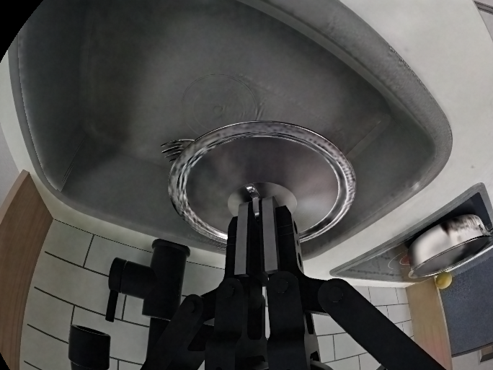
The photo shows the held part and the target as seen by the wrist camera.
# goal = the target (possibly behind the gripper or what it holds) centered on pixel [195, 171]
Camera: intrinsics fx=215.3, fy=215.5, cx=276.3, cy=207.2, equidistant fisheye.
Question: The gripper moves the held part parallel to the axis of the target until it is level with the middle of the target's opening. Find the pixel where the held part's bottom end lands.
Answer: (262, 195)
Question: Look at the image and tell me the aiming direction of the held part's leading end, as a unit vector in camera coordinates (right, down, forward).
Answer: [-0.04, -0.79, 0.61]
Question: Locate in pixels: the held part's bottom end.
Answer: (262, 200)
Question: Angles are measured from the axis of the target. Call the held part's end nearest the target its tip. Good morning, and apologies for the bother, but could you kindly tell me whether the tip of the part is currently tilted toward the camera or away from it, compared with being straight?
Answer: Away
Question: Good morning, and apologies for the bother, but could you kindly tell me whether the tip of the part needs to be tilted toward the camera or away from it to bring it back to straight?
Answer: Toward
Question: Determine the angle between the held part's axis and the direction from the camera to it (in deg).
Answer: 51°
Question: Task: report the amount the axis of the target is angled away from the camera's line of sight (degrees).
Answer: 47°
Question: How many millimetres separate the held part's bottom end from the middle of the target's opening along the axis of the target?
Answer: 3.3 mm
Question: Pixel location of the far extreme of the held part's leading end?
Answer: (250, 239)
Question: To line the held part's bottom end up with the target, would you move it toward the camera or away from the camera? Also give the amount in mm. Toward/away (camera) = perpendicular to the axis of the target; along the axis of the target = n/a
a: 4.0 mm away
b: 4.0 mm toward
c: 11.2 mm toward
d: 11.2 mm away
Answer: c
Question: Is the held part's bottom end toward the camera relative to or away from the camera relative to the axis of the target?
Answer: Away
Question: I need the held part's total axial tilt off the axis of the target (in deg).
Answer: 2°
